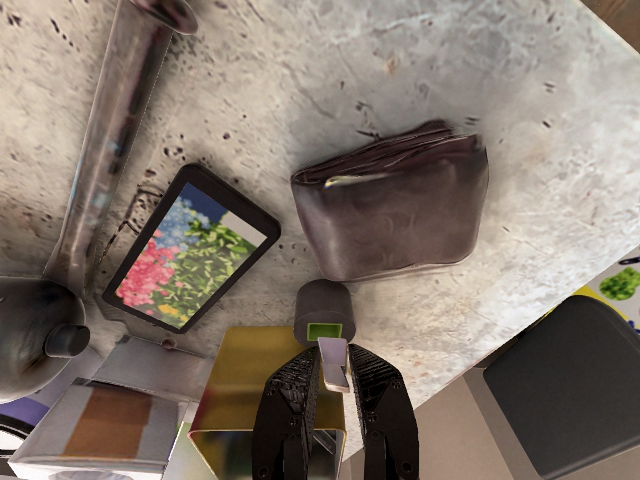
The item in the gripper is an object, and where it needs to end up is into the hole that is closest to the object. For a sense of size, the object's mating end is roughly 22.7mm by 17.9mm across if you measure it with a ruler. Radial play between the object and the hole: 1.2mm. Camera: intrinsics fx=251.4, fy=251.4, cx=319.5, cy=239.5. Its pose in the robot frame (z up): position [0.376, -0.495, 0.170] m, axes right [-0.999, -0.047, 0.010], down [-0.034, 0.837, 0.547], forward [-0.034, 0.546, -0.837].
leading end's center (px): (333, 342)
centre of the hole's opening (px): (324, 332)
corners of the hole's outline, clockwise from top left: (309, 324), (340, 324), (338, 340), (309, 339)
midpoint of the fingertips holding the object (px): (333, 348)
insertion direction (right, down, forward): [-0.01, -0.55, 0.84]
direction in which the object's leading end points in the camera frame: [0.13, -0.67, 0.73]
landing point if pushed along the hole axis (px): (332, 328)
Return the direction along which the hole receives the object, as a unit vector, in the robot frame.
[0.00, 0.00, -1.00]
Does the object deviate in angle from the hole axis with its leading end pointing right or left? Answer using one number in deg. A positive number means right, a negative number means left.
+8
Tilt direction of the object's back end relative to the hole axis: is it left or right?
left
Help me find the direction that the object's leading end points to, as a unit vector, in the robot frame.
[-0.13, -0.17, -0.98]
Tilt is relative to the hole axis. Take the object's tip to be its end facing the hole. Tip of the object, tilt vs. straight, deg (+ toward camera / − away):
9°
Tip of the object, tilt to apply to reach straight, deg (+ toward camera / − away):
-9°
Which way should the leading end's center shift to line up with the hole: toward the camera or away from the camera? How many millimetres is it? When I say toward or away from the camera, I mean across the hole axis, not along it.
away, 5.2 mm
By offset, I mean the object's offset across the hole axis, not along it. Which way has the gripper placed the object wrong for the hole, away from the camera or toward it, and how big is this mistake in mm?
Toward the camera, 5.2 mm.
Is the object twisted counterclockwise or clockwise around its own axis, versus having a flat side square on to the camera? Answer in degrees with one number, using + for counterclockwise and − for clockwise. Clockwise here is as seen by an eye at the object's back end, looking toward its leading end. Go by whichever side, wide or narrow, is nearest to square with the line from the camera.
+7
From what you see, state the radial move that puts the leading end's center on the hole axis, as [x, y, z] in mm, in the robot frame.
[6.0, 5.8, 0.0]
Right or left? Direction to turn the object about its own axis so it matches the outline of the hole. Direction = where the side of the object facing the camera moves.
right
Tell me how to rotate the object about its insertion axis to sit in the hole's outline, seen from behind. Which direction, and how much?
Clockwise, 8 degrees
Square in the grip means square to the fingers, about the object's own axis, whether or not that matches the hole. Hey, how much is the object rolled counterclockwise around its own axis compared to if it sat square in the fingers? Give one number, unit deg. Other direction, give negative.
0
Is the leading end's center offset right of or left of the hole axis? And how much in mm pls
right, 6.5 mm
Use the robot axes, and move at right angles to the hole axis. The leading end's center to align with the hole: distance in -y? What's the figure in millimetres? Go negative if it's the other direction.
-5.8
